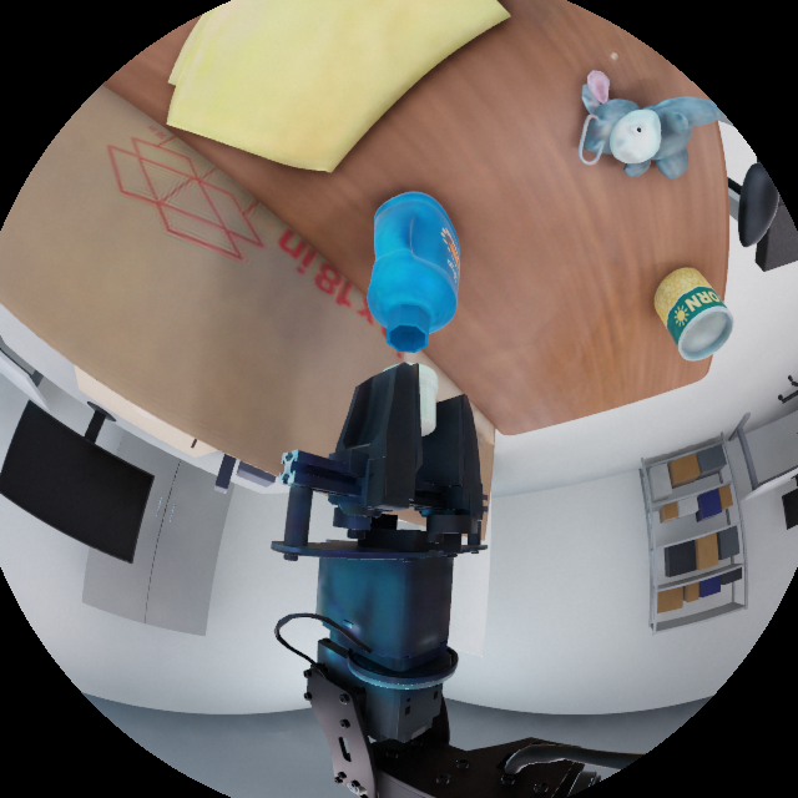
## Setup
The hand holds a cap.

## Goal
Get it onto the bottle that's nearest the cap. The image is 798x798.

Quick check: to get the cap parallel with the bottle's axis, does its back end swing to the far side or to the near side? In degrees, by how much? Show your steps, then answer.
If it were straight, the cap would be seen about 54° from end-on
It's seen about 57° from end-on
Its back end leans 57 - 54 = 3° to the far side, so its leading end points to the near side
Answer: near side, 3°
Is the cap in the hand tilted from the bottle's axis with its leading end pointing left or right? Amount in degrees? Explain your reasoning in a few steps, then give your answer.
Leading end at (407, 379)
10 mm back along its center line: (408, 399)
If it were straight, that would be at (405, 398)
The difference has a component of 3.1 px right
At about 2.41 px/mm, that's 3.1 / 2.41 = 1.3 mm
Its back end leans asin(1.3 / 10) = 7° that way, so its leading end points left
Answer: left, 7°
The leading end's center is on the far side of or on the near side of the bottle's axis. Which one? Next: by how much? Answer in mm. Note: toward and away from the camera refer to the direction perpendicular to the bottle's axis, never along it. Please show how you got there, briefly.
Leading end at (407, 379), bottle at (407, 338)
Gap along the axis ≈ 19.0 mm
Pushed straight on, it lands at (411, 346)
Its miss has a component of 7.7 px to the far side
Scale that way ≈ 1.46 px/mm
Offset = 7.7 / 1.46 = 5.3 mm
Answer: far side, 5.3 mm
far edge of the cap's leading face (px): (405, 394)
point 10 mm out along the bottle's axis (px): (405, 354)
